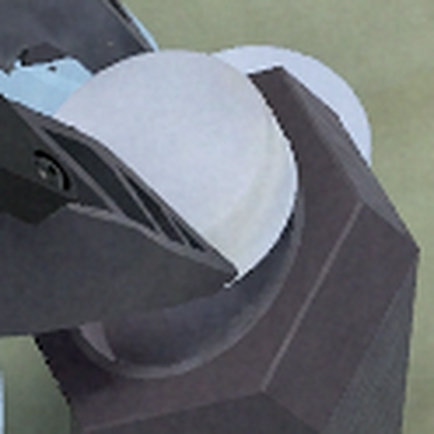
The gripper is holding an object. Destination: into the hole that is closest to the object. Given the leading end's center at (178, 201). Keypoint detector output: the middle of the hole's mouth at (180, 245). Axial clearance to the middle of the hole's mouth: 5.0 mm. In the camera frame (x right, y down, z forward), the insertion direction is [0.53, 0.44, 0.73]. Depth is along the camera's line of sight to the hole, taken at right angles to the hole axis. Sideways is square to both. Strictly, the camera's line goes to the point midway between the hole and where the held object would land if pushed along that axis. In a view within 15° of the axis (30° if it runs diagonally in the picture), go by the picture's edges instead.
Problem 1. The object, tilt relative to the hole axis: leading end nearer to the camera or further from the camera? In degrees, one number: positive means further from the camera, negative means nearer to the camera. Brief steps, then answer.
Leading end at (178, 201)
10 mm back along its center line: (154, 159)
If it were straight, that would be at (136, 168)
The difference has a component of 6.8 px nearer to the camera
At about 5.6 px/mm, that's 6.8 / 5.6 = 1.2 mm
Its tail end leans asin(1.2 / 10) = 7° that way, so its leading end points further from the camera
Final answer: 7
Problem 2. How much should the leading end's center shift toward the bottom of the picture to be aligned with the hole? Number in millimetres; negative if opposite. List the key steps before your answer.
Leading end at (178, 201), hole at (180, 245)
Gap along the axis ≈ 5.0 mm
Pushed straight in, it lands at (199, 217)
Its miss has a component of 33.6 px toward the top of the picture
Scale that way ≈ 7.65 px/mm
Offset = 33.6 / 7.65 = 4.4 mm
Final answer: 4.4
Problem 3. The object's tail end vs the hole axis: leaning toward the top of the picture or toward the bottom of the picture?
up
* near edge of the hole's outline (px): (258, 307)
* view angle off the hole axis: 43°
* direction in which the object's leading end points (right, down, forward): [0.30, 0.55, 0.78]
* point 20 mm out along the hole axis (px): (95, 179)
